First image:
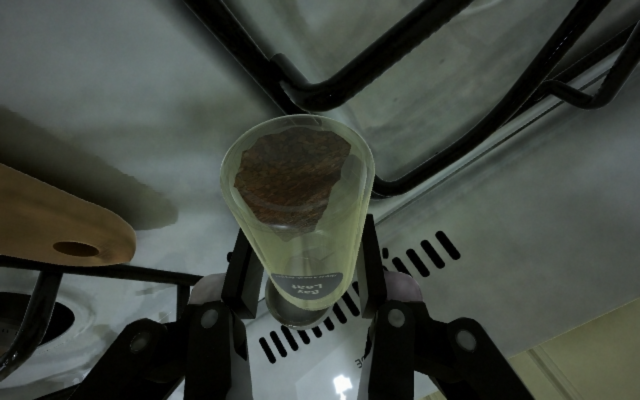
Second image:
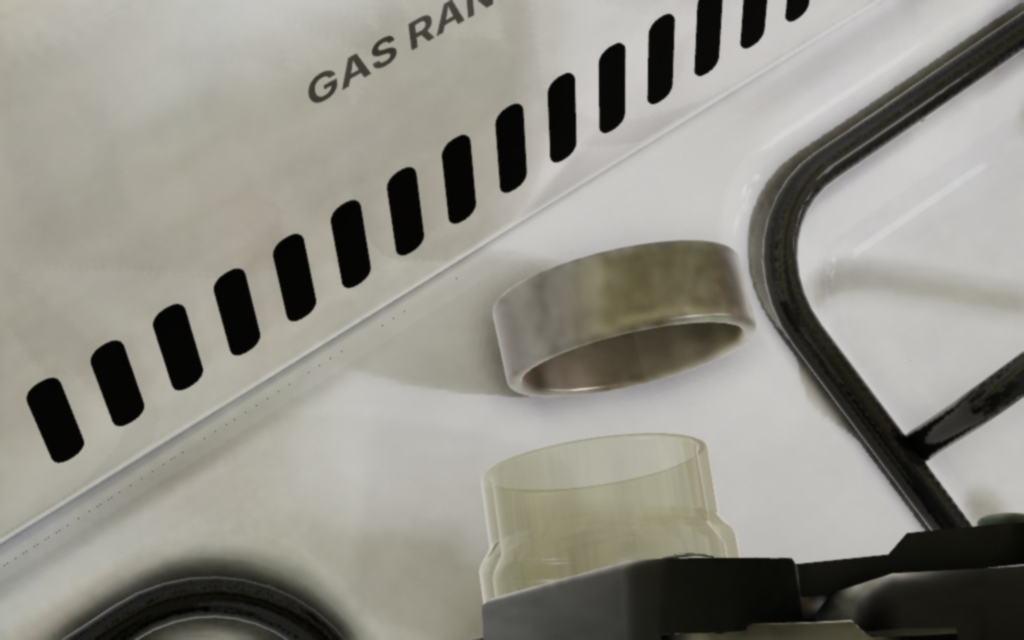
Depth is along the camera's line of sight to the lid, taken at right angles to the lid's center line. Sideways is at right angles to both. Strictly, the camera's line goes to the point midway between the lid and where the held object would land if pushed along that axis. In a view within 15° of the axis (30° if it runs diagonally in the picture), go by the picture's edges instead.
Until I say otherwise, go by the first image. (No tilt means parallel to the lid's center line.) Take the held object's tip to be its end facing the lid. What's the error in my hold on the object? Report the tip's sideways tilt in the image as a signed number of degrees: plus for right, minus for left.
-4°
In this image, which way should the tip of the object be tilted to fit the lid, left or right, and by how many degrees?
Right, 4 degrees
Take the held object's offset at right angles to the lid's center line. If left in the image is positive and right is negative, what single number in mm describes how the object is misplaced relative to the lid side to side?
-11.2 mm
